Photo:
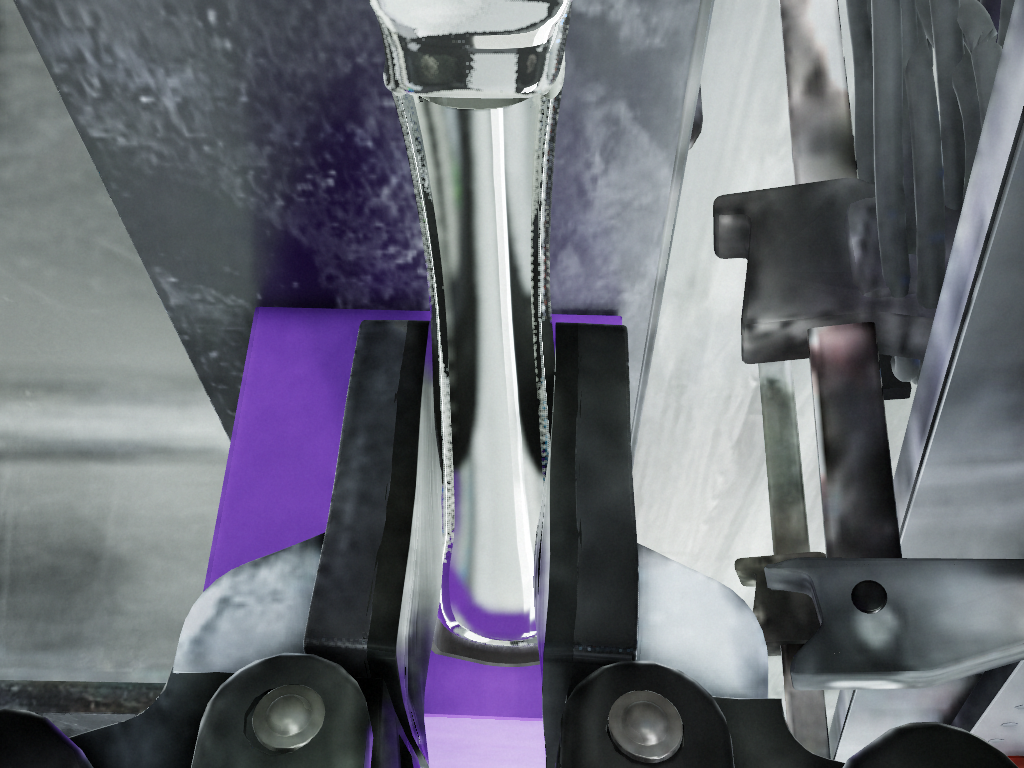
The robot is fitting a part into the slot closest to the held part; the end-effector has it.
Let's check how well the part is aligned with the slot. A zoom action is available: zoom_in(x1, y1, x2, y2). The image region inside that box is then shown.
zoom_in(290, 340, 660, 710)
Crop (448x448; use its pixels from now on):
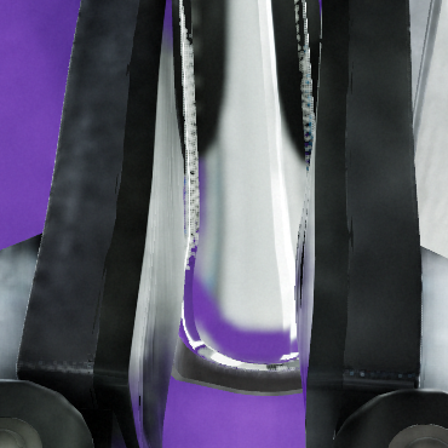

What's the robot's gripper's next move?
It's lined up and straight, so guide it straight in.

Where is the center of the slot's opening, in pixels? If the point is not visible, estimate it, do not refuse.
(263,347)

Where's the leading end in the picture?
(264,342)

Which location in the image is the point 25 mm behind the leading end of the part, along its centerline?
(260,261)

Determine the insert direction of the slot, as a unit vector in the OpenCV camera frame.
[0.03, 0.49, 0.87]

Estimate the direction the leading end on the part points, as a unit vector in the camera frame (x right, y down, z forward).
[0.01, 0.52, 0.86]

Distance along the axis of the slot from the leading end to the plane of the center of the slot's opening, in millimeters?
2 mm

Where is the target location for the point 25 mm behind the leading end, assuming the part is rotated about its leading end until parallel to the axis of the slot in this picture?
(257,267)

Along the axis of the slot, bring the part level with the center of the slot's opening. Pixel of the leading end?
(264,347)

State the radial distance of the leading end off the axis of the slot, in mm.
0
